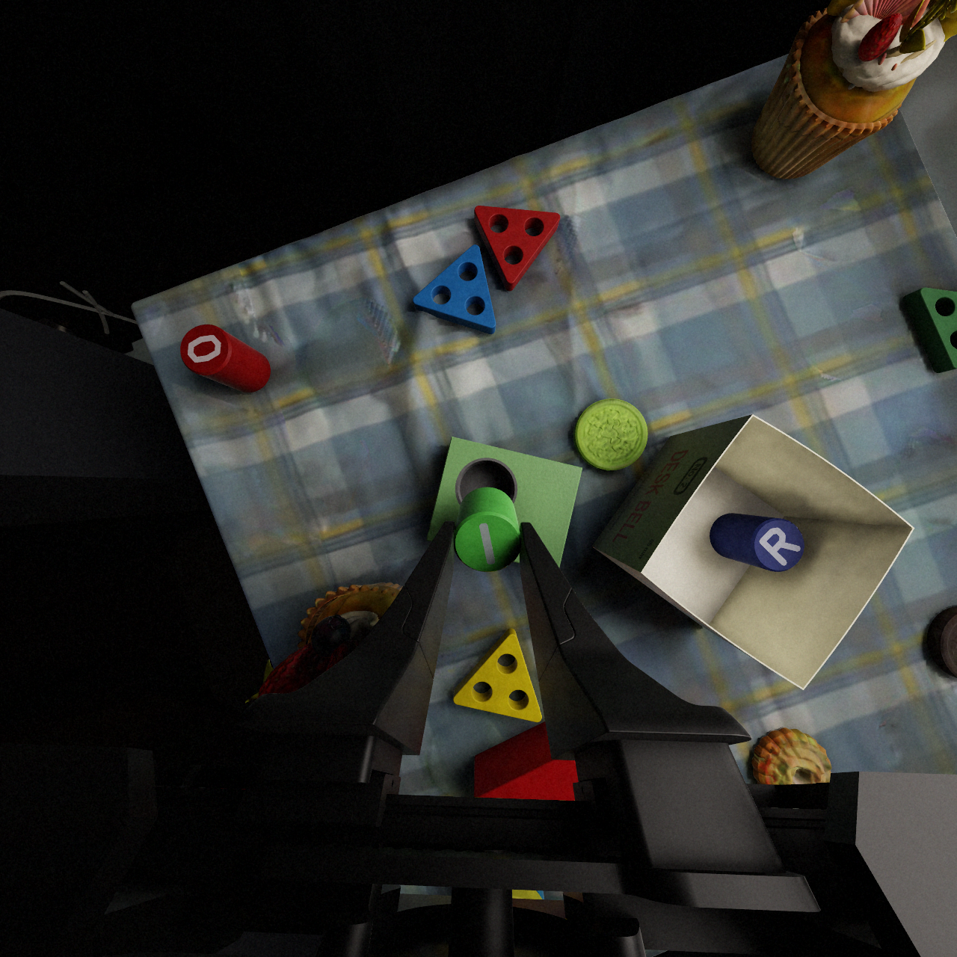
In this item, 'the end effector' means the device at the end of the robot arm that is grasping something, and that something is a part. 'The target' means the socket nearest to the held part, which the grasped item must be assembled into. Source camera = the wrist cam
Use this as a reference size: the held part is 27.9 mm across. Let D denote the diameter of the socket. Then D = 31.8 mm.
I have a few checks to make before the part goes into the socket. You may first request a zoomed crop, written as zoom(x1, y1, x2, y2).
zoom(420, 430, 590, 600)
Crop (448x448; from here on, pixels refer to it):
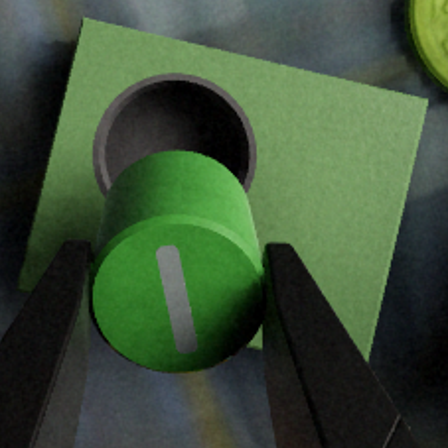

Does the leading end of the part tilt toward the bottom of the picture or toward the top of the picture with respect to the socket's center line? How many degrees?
Up, 20 degrees

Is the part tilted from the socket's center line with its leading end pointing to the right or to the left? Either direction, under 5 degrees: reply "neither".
neither

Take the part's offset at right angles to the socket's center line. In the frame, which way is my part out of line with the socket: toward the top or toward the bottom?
bottom

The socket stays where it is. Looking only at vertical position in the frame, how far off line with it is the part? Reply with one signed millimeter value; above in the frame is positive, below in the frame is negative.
-11.9 mm

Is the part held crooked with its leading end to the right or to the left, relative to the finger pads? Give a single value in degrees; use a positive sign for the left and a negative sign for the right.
0
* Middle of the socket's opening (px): [174, 154]
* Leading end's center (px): [176, 217]
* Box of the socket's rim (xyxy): [99, 80, 249, 229]
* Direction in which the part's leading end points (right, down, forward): [0.02, -0.31, 0.95]

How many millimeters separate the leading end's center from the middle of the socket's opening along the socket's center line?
Unclear from nearly end-on: roughly 2 to 19 mm. A look from the side would settle it.
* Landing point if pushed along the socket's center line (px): [174, 210]
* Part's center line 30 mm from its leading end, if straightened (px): [181, 235]
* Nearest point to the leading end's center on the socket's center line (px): [176, 155]
